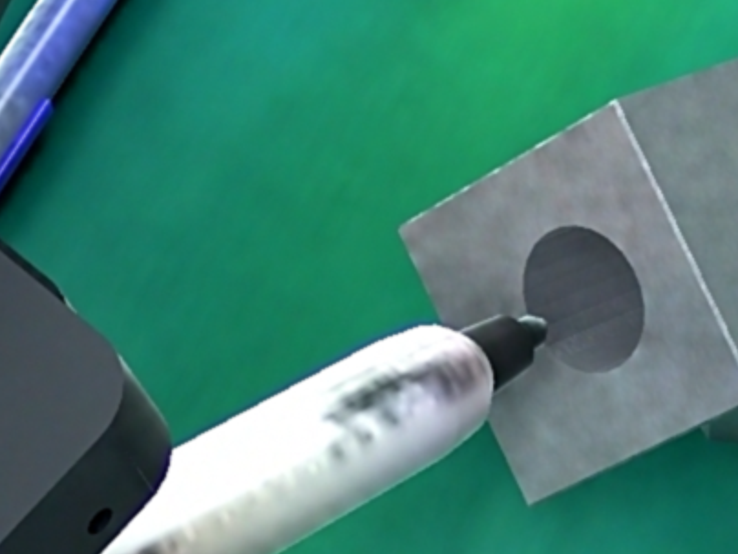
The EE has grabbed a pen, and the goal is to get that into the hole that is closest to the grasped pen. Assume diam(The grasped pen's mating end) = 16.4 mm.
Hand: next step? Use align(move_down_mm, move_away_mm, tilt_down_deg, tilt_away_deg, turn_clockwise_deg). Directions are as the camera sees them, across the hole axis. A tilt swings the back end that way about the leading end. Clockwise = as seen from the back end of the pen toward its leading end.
align(-1.2, -2.3, -5, -5, 0)
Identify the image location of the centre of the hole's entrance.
[582, 299]
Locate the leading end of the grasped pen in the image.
[542, 326]
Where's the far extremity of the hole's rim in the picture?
[530, 321]
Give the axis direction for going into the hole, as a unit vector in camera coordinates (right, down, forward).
[0.63, -0.23, 0.74]
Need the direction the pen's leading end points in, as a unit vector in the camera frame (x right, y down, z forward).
[0.66, -0.33, 0.68]
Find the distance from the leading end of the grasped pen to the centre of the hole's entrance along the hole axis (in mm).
6.6
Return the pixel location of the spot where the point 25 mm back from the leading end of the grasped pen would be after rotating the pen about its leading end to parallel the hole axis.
[417, 378]
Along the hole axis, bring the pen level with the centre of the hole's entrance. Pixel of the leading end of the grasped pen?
[573, 313]
